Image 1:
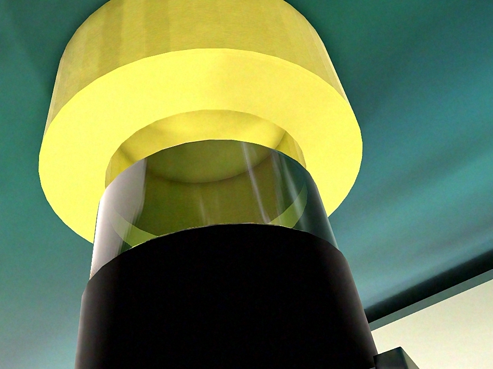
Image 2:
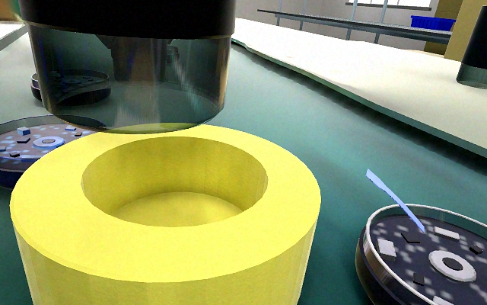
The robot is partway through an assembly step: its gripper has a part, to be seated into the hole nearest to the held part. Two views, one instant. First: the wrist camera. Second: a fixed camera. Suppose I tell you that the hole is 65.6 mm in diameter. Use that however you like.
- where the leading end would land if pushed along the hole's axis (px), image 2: (143, 161)
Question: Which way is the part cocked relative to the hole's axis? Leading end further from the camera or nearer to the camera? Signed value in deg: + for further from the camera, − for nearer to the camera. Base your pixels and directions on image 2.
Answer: 0
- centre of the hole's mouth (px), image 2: (179, 170)
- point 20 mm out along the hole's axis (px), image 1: (213, 236)
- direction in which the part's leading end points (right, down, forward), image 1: [-0.14, -0.75, 0.64]
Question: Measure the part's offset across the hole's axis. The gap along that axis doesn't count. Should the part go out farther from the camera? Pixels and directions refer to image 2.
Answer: No
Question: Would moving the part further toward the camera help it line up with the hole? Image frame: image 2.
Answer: Yes
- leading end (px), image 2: (141, 105)
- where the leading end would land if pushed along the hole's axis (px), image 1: (204, 153)
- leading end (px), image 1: (210, 211)
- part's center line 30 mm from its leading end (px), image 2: (137, 13)
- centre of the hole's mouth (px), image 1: (208, 186)
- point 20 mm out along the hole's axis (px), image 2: (180, 119)
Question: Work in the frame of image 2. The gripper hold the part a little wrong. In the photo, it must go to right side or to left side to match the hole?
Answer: Right side
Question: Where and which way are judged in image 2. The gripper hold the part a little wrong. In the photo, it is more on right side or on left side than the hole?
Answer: Left side
